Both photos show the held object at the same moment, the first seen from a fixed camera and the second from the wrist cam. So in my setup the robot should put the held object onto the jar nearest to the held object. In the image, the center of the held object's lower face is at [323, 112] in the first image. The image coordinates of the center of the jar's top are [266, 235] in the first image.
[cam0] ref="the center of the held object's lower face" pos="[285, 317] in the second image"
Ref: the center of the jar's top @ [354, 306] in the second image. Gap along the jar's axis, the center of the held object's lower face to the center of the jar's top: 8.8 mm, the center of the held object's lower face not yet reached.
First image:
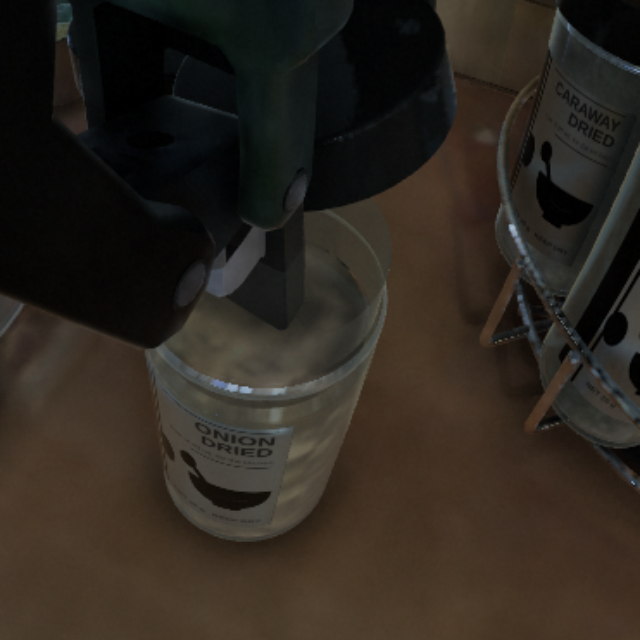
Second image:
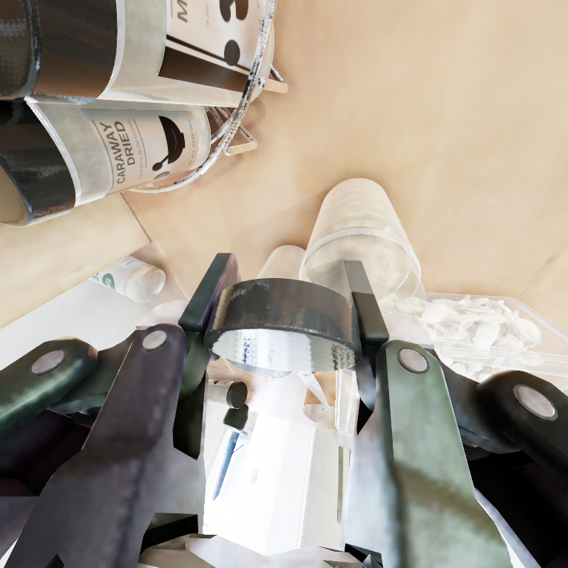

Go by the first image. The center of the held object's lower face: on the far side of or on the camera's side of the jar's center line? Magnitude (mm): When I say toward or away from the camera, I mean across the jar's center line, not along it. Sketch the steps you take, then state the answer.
The first image: leading end at [323, 112], jar at [266, 235]
The second image: leading end at [285, 317], jar at [354, 306]
Let g be the gap along the axis, d the offset away from the first image's camera, and s the offset to the right in the first image
s ≈ 7.6 mm
In the first image it looks 20.5 mm out along the axis: 0.67 g + 0.74 d - 0.04 s = 20.5
In the second image it looks -21.4 mm across the axis (right is positive): -0.97 d - 0.24 s = -21.4
Solving: g = 8.8 mm, d = 20.2 mm
=> Far side, 20.2 mm
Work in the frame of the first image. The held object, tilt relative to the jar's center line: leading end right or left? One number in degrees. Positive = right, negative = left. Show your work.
Leading end at [323, 112]
10 mm back along its center line: [307, 63]
If it were straight, that would be at [327, 61]
The difference has a component of 20.0 px left
At about 6.37 px/mm, that's 20.0 / 6.37 = 3.1 mm
Its tail end leans asin(3.1 / 10) = 18° that way, so its leading end points right
=> +18
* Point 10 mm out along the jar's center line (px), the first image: [268, 188]
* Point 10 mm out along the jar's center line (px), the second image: [354, 330]
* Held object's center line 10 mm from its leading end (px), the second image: [282, 348]
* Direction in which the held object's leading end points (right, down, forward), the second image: [0.10, -0.83, 0.56]
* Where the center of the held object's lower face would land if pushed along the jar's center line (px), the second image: [291, 298]
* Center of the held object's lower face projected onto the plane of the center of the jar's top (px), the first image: [320, 153]
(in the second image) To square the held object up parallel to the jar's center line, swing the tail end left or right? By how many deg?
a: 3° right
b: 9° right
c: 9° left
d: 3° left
c
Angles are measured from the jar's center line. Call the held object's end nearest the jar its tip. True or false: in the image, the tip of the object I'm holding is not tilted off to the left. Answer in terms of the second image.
False
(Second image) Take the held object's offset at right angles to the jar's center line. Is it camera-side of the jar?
No.
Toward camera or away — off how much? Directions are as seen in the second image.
2.3 mm away from the camera.
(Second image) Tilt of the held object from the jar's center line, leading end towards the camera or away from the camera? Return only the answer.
Towards
